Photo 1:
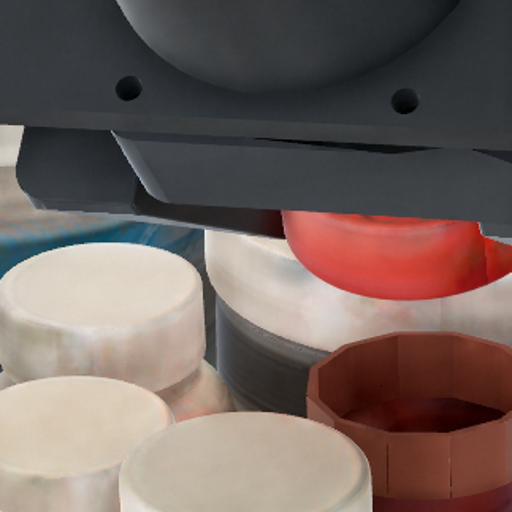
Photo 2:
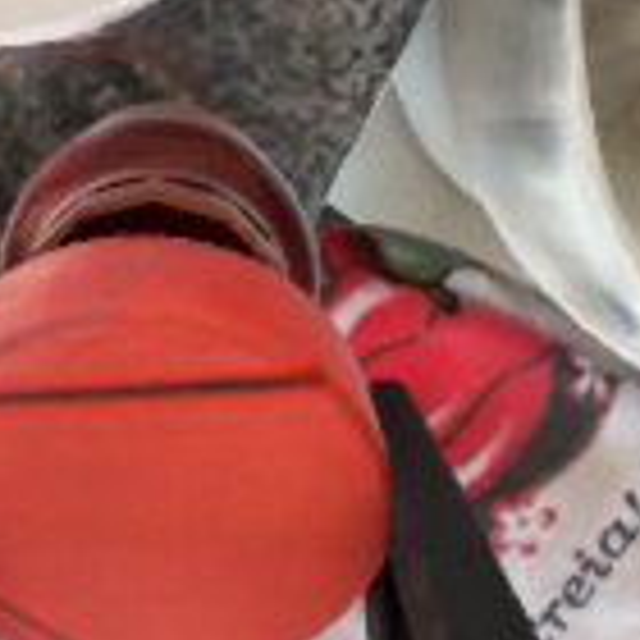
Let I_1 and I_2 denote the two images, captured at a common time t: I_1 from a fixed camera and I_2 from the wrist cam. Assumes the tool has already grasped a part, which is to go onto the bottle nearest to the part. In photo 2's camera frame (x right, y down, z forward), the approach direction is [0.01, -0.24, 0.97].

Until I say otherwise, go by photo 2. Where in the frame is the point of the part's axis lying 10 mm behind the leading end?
(143, 496)

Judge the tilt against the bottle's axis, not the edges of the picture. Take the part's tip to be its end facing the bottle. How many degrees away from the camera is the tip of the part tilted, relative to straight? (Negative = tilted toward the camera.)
-14°

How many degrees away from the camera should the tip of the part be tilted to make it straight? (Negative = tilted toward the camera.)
14°

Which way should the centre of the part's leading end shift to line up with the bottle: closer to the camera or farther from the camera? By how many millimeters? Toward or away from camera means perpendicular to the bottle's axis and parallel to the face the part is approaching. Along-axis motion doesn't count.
0.5 mm closer

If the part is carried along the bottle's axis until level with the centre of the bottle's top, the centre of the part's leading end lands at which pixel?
(154, 342)

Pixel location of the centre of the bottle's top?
(151, 338)

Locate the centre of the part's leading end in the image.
(146, 434)

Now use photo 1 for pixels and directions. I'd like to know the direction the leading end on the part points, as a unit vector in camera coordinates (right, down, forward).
[0.17, 0.77, 0.61]

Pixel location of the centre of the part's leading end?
(420, 217)

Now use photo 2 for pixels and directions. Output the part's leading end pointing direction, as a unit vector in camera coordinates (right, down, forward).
[0.02, -0.47, 0.88]

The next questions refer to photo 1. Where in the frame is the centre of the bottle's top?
(422, 382)

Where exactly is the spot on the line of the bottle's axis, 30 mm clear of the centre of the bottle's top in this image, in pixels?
(419, 227)

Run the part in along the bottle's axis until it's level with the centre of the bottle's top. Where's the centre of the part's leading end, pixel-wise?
(423, 383)

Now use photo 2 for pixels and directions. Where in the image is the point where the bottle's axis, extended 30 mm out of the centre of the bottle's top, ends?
(144, 421)
